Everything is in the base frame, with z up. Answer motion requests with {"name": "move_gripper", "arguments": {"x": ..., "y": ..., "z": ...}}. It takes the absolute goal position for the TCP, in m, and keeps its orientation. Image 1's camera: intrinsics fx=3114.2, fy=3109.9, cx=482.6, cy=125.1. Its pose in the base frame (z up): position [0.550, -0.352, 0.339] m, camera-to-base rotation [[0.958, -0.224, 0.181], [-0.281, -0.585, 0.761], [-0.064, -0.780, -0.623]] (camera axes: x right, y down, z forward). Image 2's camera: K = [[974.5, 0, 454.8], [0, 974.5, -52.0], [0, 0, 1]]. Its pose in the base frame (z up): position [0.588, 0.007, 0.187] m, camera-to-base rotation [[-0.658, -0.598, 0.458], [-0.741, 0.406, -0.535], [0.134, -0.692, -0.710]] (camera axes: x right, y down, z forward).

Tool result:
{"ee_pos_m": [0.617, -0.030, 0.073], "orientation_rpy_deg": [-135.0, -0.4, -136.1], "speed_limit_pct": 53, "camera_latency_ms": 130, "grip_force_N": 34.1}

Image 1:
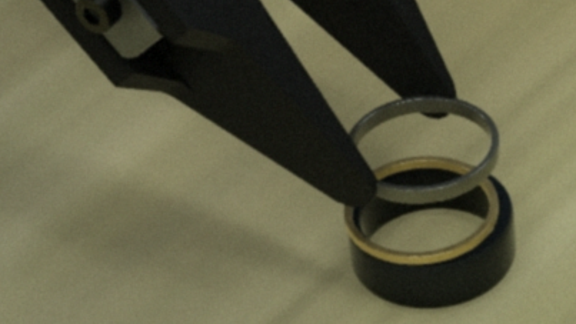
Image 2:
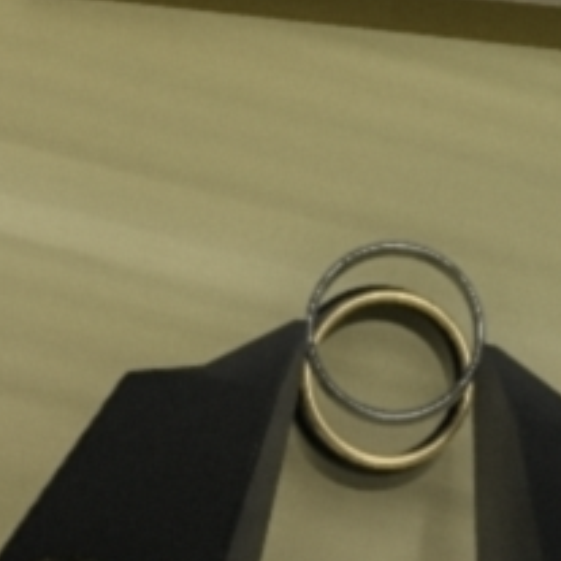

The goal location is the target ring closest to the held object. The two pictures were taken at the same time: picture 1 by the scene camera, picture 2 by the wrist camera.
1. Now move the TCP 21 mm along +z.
{"name": "move_gripper", "arguments": {"x": 0.617, "y": -0.030, "z": 0.094}}
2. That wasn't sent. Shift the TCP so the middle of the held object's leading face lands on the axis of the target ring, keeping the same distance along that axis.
{"name": "move_gripper", "arguments": {"x": 0.616, "y": -0.030, "z": 0.073}}
